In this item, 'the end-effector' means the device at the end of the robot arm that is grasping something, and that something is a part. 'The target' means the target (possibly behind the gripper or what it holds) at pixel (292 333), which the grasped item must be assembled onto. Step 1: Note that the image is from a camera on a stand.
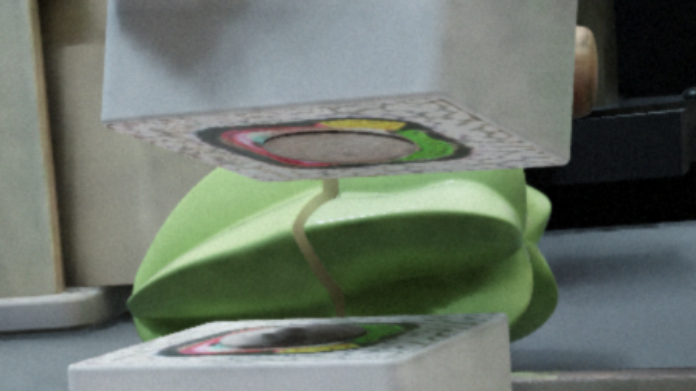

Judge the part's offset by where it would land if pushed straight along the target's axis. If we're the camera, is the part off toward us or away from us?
toward us

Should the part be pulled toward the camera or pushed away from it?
pushed

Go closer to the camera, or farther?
Farther.

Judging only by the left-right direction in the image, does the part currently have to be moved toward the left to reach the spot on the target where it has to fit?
Yes

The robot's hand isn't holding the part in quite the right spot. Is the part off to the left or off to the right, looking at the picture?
It's off to the right.

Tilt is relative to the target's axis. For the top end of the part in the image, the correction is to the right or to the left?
left

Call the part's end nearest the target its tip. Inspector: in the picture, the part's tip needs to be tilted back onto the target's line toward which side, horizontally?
Right

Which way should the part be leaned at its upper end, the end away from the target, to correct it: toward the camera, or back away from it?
Toward the camera

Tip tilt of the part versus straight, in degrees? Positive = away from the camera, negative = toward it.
-12°

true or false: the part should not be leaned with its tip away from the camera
false
